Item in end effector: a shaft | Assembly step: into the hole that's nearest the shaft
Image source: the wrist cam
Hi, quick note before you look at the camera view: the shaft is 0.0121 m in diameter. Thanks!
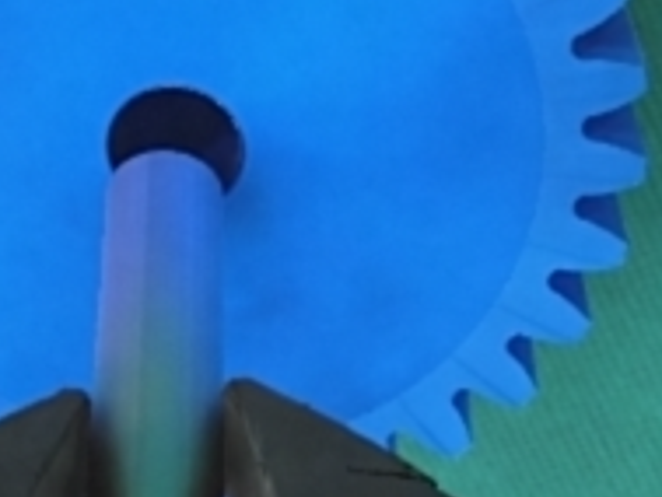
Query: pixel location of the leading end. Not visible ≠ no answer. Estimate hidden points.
[164, 193]
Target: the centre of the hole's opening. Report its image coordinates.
[175, 149]
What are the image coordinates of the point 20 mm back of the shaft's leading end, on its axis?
[160, 328]
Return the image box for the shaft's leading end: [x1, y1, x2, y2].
[107, 149, 221, 236]
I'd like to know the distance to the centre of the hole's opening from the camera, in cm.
19.2 cm
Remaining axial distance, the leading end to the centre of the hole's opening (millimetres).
5 mm
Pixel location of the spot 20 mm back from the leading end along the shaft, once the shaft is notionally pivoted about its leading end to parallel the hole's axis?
[140, 287]
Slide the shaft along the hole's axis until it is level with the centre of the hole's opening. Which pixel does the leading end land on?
[169, 172]
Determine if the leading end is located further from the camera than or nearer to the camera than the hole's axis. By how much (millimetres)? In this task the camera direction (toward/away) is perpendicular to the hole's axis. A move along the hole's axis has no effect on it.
3 mm further
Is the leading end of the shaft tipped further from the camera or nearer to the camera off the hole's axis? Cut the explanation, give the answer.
Nearer
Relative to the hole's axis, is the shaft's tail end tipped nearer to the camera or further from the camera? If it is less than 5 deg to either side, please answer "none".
Further
